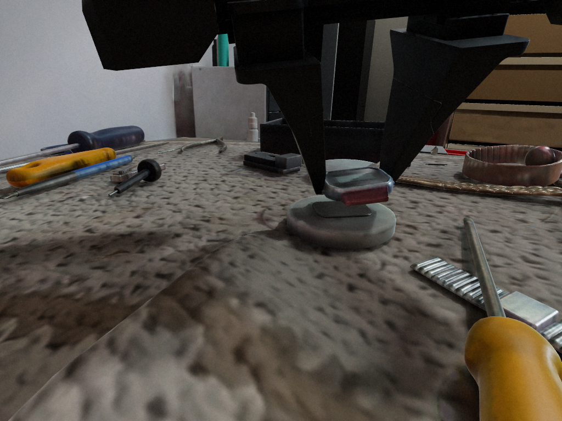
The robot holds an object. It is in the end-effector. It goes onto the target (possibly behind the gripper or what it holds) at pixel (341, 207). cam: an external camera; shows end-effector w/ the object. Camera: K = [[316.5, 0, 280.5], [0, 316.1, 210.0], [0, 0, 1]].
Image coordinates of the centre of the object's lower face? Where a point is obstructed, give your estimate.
(355, 189)
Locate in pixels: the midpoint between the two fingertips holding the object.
(349, 187)
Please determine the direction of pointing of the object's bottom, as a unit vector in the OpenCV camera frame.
[0.08, 0.90, 0.43]
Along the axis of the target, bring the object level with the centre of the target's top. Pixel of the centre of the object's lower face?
(353, 206)
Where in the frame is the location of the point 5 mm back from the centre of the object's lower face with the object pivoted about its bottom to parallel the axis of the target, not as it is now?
(355, 180)
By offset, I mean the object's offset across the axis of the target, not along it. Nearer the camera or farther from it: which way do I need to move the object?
Nearer the camera.
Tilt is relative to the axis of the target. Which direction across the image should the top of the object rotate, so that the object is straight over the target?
Right
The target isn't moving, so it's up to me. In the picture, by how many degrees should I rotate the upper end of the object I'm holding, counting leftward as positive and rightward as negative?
-4°
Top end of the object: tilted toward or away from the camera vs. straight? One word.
toward
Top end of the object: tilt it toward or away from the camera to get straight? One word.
away
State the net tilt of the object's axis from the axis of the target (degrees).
7
